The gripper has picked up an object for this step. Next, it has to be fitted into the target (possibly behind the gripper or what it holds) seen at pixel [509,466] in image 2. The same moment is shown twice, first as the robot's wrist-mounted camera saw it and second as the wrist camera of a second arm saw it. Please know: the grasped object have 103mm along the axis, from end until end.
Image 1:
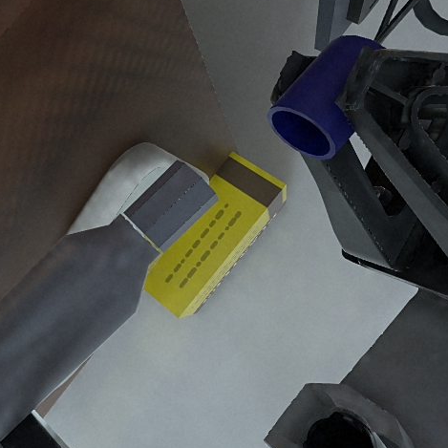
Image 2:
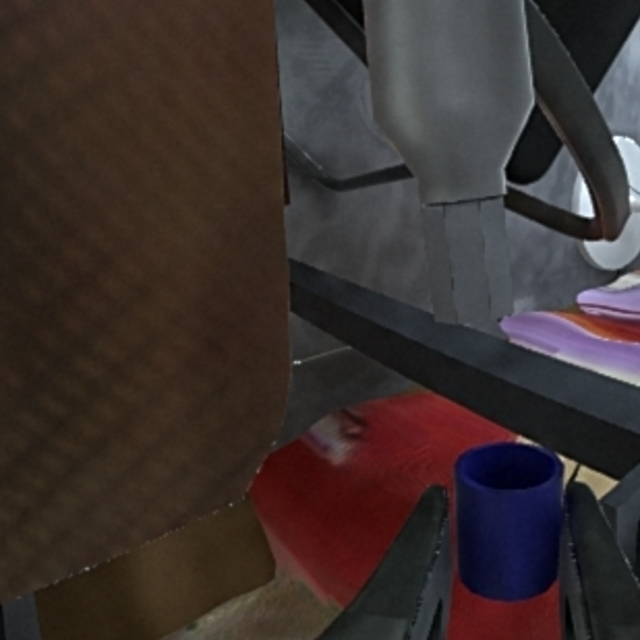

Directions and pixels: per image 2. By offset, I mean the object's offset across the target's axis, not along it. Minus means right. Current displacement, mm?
5.8 mm
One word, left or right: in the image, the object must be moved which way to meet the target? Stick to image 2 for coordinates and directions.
right
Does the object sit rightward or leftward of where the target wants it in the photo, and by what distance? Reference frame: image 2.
Leftward, 5.8 mm
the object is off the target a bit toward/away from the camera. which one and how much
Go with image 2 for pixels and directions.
away, 8.4 mm
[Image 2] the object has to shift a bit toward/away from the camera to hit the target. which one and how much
toward, 8.4 mm
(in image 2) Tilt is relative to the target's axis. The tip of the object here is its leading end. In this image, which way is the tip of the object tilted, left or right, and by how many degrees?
Right, 7.0 degrees
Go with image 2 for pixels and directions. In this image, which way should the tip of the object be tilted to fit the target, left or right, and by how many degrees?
Left, 7.0 degrees
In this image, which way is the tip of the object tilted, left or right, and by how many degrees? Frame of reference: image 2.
Right, 7.0 degrees
